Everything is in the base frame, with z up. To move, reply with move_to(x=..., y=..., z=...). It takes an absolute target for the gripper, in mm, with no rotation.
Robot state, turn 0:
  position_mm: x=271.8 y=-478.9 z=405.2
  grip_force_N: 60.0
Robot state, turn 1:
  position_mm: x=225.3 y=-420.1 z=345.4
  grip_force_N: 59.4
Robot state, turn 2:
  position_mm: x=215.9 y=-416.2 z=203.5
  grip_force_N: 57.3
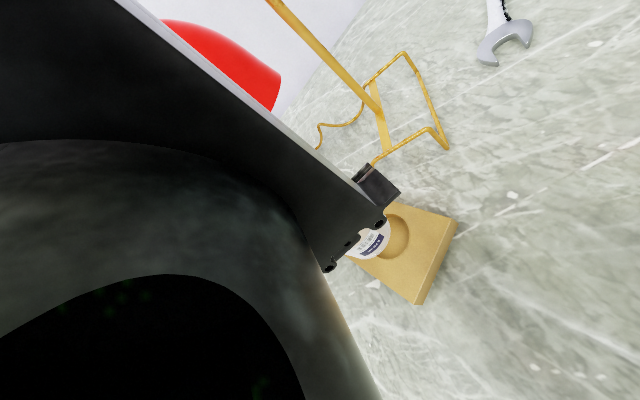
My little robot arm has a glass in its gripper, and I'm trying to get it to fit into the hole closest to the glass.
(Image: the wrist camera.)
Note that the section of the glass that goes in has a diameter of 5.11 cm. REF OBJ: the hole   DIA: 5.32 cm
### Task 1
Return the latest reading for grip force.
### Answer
57.3 N
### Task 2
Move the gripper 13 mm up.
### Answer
move_to(x=215.9, y=-416.2, z=216.5)
